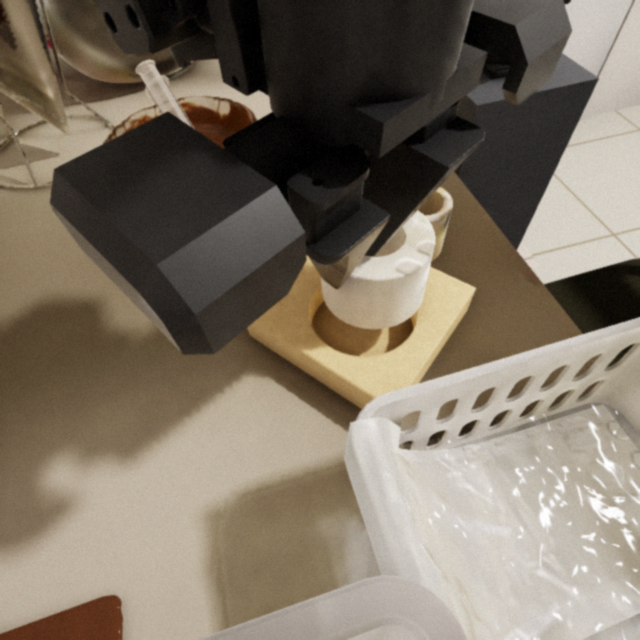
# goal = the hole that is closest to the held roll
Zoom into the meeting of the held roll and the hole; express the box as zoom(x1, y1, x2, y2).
zoom(270, 200, 490, 420)
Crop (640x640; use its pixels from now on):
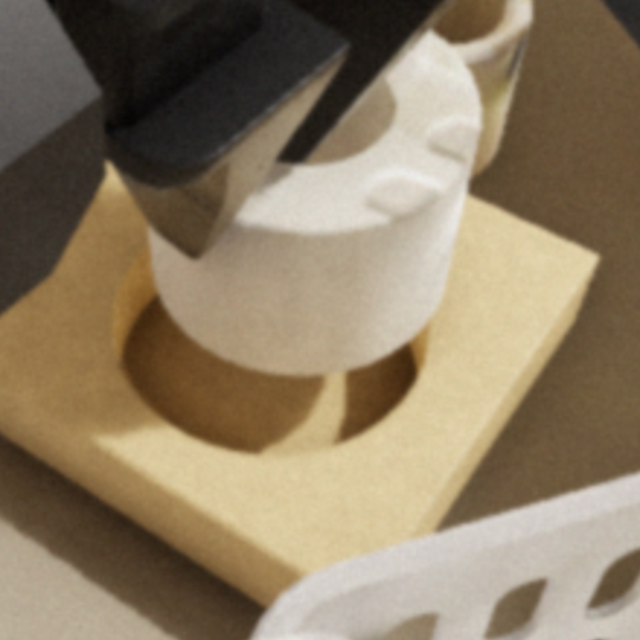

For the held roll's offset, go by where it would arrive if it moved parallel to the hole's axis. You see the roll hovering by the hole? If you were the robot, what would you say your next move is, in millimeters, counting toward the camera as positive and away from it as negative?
+11 mm

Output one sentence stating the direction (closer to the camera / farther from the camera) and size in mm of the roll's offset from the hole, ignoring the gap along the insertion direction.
The roll is 11 mm farther from the camera.
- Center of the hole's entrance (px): (269, 317)
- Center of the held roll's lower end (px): (298, 254)
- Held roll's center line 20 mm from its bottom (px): (302, 187)
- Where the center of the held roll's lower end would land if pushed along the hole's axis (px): (296, 275)
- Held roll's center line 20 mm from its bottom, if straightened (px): (303, 188)
